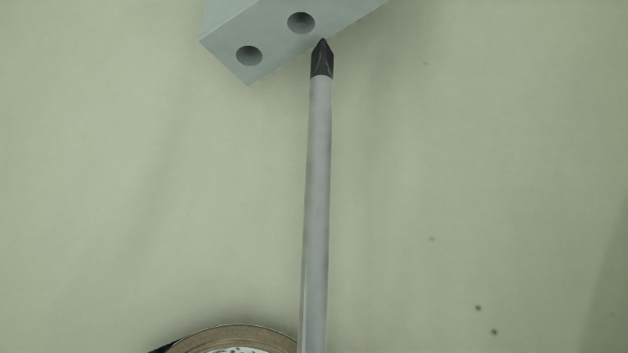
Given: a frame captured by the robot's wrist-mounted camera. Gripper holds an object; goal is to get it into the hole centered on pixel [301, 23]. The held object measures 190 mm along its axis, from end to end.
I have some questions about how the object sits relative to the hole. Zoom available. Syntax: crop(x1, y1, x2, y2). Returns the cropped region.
crop(230, 0, 420, 190)
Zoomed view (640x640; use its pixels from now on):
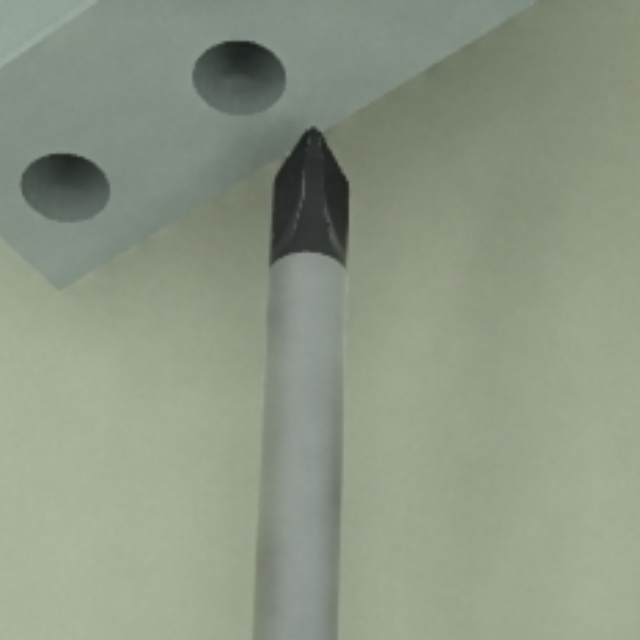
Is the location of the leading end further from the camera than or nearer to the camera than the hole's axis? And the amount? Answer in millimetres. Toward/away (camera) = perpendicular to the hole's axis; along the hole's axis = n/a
2 mm further
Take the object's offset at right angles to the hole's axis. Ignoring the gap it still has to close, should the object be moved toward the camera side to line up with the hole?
Yes
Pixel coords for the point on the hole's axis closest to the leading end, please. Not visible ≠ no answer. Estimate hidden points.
[237, 95]
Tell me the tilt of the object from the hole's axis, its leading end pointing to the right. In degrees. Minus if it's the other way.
-1
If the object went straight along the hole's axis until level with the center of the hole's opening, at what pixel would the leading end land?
[313, 115]
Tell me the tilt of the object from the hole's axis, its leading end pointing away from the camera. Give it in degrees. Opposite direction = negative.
-11
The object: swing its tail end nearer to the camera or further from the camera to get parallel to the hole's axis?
nearer
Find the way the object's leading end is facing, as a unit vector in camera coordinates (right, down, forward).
[0.04, -0.86, 0.52]
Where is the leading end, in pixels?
[313, 132]
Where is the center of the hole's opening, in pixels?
[239, 78]
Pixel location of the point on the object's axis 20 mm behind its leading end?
[302, 387]
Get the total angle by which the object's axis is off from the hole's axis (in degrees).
11
